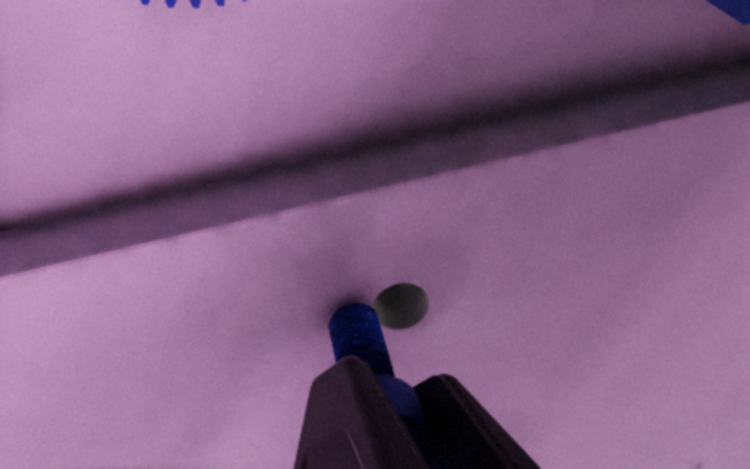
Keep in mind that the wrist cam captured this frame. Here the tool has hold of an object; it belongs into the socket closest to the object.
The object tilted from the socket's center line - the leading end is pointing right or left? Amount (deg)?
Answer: 0°
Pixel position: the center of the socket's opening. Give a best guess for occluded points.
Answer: [401, 307]
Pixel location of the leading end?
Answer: [353, 321]
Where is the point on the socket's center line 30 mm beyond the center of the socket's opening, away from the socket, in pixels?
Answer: [444, 441]
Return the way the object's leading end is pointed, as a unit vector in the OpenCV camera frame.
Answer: [-0.16, -0.53, 0.83]
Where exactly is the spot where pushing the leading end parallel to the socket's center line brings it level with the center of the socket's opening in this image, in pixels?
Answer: [352, 317]
